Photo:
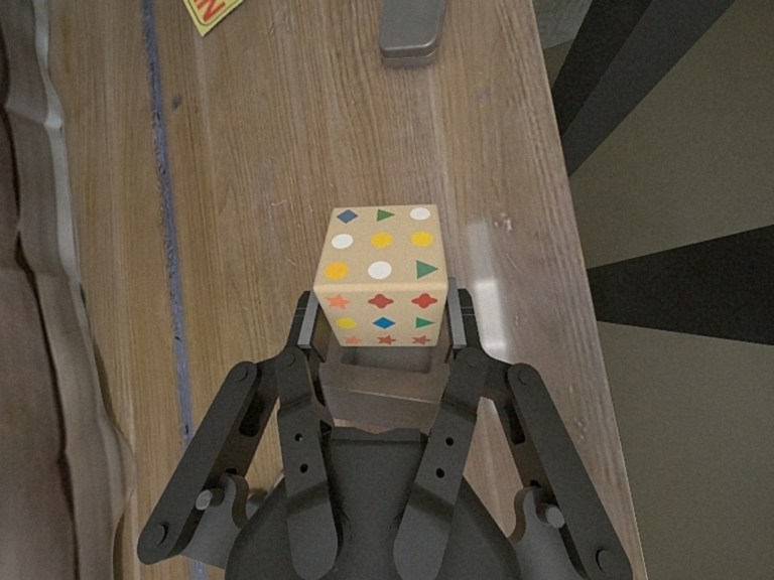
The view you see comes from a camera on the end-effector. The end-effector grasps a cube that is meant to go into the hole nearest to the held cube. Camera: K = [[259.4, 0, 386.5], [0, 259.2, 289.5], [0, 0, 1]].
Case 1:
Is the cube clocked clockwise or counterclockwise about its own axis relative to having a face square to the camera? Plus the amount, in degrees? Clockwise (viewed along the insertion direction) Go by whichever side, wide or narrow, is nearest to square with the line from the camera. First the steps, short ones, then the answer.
Across its leading end, its midline runs from [346, 307] to [432, 306]
Square to the camera, that would run from [345, 311] to [432, 302]
So it's rolled about 7° clockwise
So: Clockwise, 7°
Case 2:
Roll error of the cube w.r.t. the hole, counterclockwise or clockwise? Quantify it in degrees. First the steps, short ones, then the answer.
Across its leading end, its midline runs from [346, 307] to [432, 306]
Matched to the hole, that would run from [347, 301] to [432, 312]
So it's rolled about 10° counterclockwise
So: Counterclockwise, 10°
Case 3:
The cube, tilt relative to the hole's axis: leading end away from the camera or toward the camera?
Away
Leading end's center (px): [388, 306]
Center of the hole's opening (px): [392, 336]
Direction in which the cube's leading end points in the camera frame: [0.07, 0.60, 0.80]
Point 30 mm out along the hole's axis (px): [388, 302]
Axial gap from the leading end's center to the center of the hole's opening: 28.7 mm
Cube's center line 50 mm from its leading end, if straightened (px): [381, 233]
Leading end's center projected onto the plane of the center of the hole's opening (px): [392, 339]
